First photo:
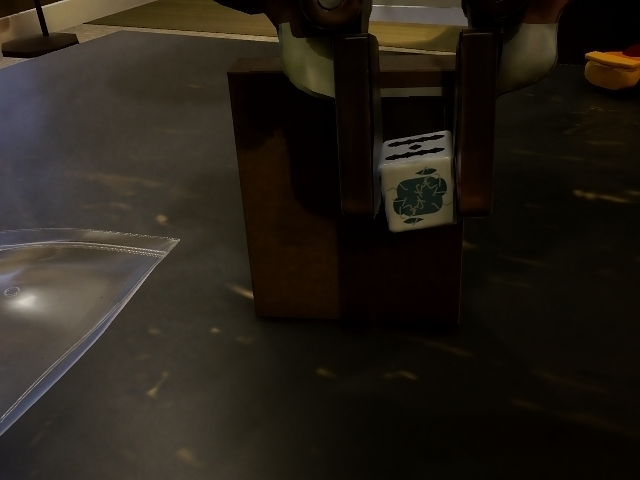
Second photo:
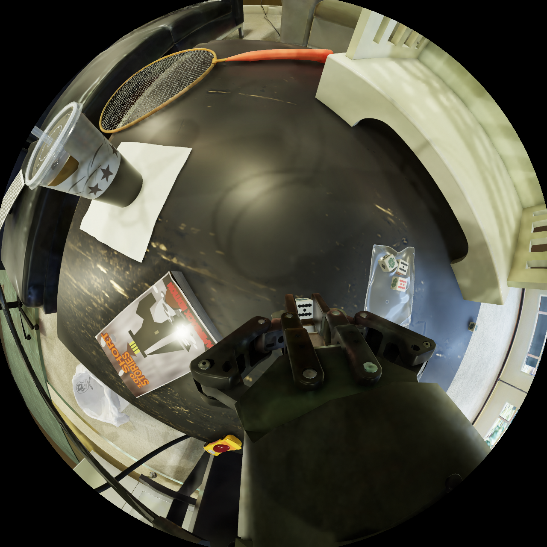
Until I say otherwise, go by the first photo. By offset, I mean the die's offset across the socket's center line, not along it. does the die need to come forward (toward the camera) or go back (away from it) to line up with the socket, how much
forward, 4.0 mm
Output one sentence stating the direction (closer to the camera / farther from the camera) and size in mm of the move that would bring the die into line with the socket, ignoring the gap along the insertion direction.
Move it 4.0 mm closer to the camera.
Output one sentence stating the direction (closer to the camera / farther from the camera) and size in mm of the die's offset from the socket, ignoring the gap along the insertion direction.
The die is 4.0 mm farther from the camera.
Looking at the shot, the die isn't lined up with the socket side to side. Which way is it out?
Right
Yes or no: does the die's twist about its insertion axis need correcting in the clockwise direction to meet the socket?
Yes
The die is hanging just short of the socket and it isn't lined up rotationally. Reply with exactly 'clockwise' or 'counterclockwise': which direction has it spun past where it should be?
counterclockwise
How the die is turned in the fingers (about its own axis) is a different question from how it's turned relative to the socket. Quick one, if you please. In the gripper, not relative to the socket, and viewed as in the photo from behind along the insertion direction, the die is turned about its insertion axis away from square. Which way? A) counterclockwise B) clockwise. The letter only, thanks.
A
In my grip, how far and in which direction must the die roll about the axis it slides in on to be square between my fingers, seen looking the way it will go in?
8° clockwise
